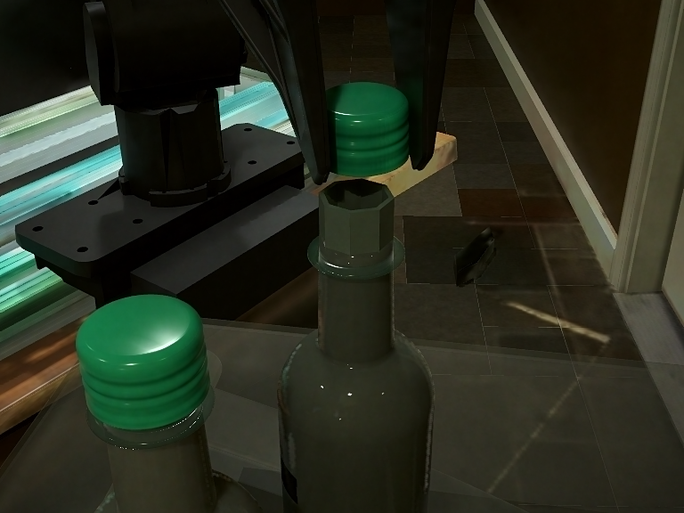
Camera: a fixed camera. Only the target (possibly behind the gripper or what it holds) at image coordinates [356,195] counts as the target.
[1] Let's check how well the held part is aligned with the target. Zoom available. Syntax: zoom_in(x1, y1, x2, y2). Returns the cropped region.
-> zoom_in(310, 80, 480, 250)
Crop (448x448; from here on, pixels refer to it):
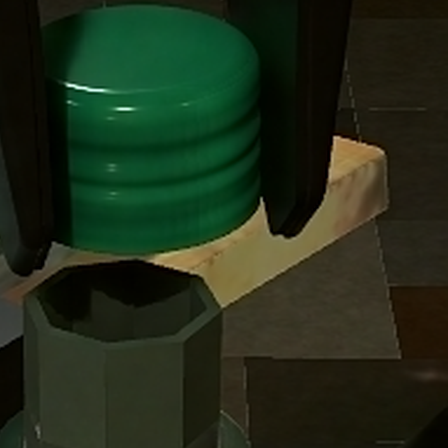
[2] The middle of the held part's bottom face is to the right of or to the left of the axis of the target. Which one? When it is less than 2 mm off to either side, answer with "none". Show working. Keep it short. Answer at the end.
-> Leading end at [137, 197], target at [122, 303]
Gap along the axis ≈ 6.7 mm
Pushed straight on, it lands at [136, 255]
Its miss has a component of 14.4 px to the right
Scale that way ≈ 9.74 px/mm
Offset = 14.4 / 9.74 = 1.5 mm
Final answer: none
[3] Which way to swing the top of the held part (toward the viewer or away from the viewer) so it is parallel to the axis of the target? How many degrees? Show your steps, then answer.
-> Leading end at [137, 197]
10 mm back along its center line: [134, 108]
If it were straight, that would be at [137, 106]
The difference has a component of 2.0 px toward the viewer
At about 3.77 px/mm, that's 2.0 / 3.77 = 0.5 mm
Its top leans asin(0.5 / 10) = 3° that way, so its leading end points away from the viewer
Final answer: Away, 3°
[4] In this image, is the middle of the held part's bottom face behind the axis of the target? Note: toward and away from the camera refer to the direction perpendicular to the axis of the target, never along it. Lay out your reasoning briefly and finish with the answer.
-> Leading end at [137, 197], target at [122, 303]
Gap along the axis ≈ 6.7 mm
Pushed straight on, it lands at [136, 255]
Its miss has a component of 47.3 px away from the viewer
Scale that way ≈ 4.34 px/mm
Offset = 47.3 / 4.34 = 10.9 mm
Final answer: Yes
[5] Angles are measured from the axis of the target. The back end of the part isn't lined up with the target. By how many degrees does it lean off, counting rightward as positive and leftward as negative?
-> -2°
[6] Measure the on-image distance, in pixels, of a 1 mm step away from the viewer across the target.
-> 4.5
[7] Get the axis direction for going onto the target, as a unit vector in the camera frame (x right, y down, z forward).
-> [0.01, 0.86, 0.52]
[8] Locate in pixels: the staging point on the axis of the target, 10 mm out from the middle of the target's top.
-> [122, 212]
